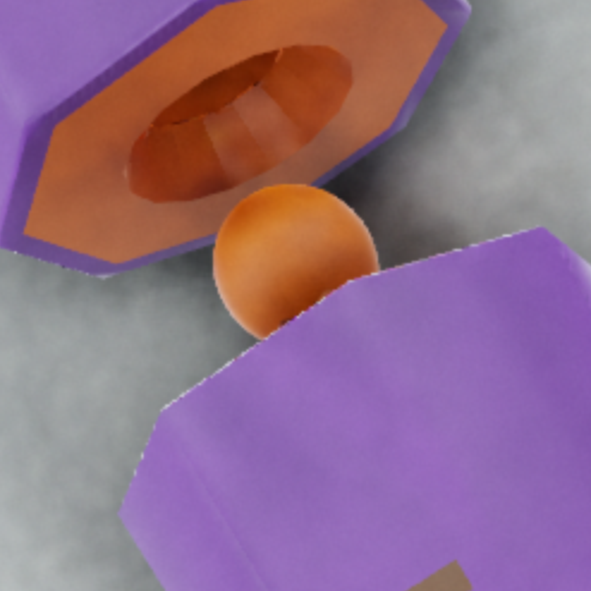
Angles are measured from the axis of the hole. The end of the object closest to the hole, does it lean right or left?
It leans right.
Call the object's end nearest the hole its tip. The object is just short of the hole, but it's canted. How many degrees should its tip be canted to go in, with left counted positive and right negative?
+1.6°
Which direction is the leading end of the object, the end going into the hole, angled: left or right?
right
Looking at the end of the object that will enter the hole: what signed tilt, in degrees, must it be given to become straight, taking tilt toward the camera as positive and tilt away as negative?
4.0°
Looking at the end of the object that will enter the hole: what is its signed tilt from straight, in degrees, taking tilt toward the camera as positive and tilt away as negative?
-4.0°
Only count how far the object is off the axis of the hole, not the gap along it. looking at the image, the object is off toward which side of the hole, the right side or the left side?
the left side
